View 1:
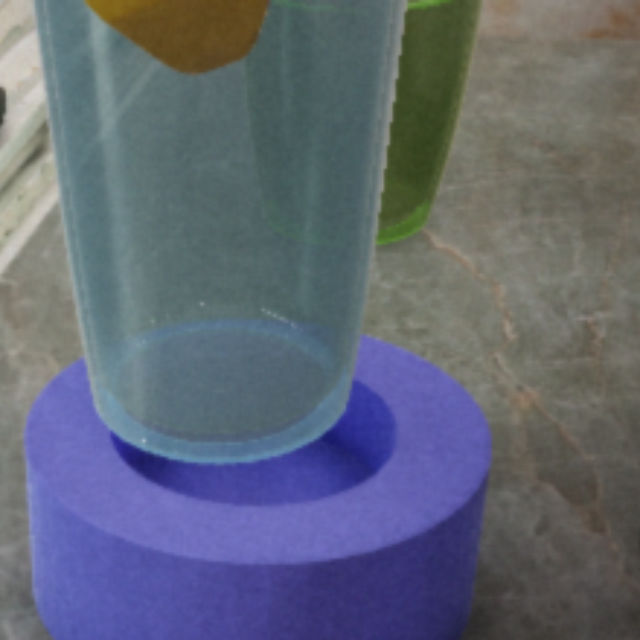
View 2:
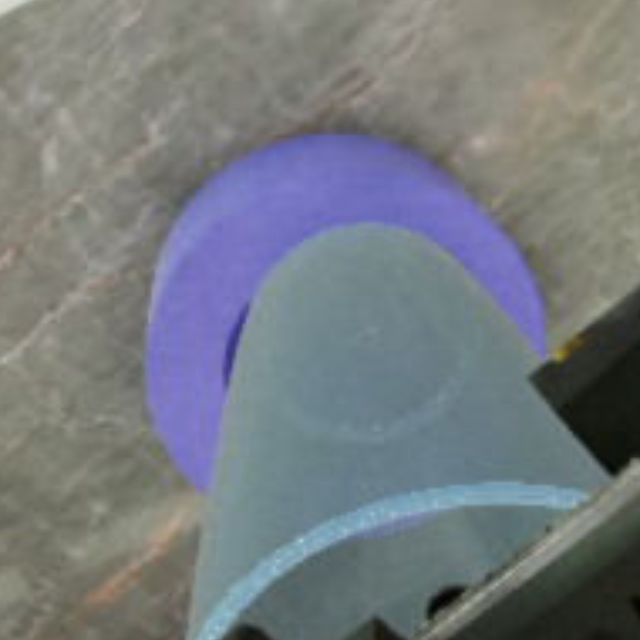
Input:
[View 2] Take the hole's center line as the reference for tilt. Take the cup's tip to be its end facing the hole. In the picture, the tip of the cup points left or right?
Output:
right

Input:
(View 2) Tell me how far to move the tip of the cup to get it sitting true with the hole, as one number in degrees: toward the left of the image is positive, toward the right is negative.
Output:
3°

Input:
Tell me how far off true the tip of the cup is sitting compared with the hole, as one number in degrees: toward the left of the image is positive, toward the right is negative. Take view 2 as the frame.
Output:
-3°

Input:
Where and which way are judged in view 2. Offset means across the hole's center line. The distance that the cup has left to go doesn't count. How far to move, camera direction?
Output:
10.7 mm away from the camera.

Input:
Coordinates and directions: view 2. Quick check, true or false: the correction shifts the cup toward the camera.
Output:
False

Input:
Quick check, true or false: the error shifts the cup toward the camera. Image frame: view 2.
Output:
True

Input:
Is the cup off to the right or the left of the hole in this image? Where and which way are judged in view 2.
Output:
The right
